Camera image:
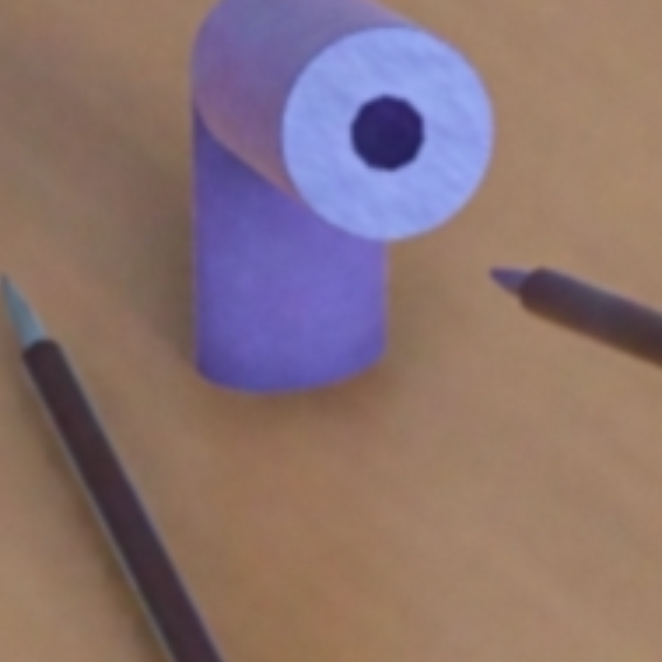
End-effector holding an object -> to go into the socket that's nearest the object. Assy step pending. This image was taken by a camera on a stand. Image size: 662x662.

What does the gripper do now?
Swing the object's tail end 7° left, pivoting on its leading end. Move the object 4.4 mm left and 8.7 mm up in the image. Then push it straight in.

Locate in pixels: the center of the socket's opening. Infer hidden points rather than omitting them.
(387, 133)

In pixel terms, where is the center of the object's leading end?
(491, 272)

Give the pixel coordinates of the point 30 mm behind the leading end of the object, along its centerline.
(625, 326)

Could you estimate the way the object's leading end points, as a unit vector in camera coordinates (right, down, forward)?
[-0.41, -0.14, 0.90]

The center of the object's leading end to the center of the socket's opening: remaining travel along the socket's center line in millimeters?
Can't tell exactly from nearly end-on: probably 0 to 34 mm. A look from the side would settle it.

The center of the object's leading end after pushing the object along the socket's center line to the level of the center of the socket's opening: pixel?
(443, 238)
